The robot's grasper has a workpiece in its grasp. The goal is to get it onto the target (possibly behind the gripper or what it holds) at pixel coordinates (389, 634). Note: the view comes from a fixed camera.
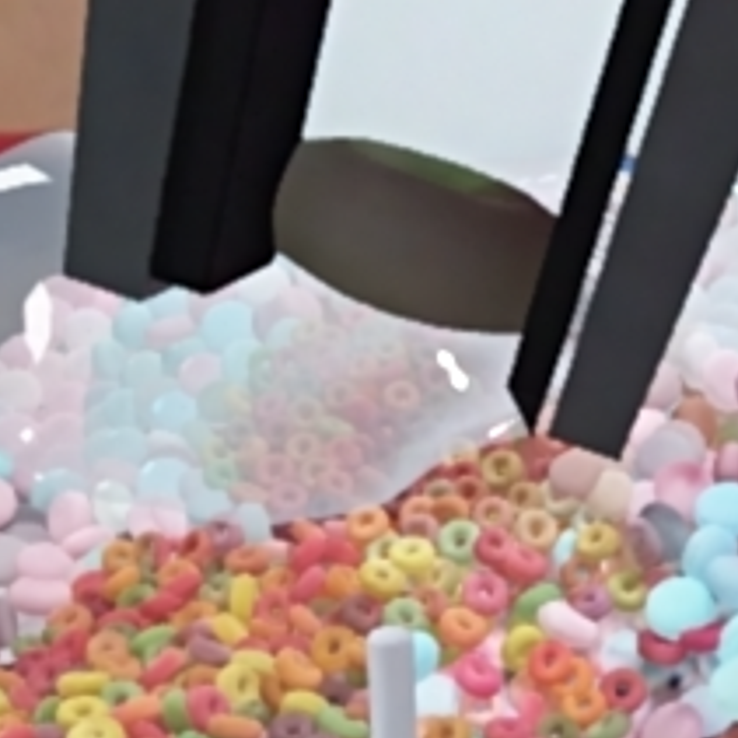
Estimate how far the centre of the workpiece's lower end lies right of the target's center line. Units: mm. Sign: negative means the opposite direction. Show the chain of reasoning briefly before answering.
Leading end at [408, 297], target at [389, 634]
Gap along the axis ≈ 22.3 mm
Pushed straight on, it lands at [422, 633]
Its miss has a component of 33.1 px right
Scale that way ≈ 14.96 px/mm
Offset = 33.1 / 14.96 = 2.2 mm
So: 2.2

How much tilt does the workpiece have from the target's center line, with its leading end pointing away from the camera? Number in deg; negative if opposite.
5

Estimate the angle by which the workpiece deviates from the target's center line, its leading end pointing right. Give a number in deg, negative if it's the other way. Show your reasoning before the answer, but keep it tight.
Leading end at [408, 297]
10 mm back along its center line: [452, 130]
If it were straight, that would be at [401, 121]
The difference has a component of 49.7 px right
At about 17.38 px/mm, that's 49.7 / 17.38 = 2.9 mm
Its back end leans asin(2.9 / 10) = 17° that way, so its leading end points left
So: -17

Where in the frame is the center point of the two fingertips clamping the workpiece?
[378, 328]

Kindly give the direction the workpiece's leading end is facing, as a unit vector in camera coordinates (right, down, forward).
[-0.31, 0.86, 0.40]
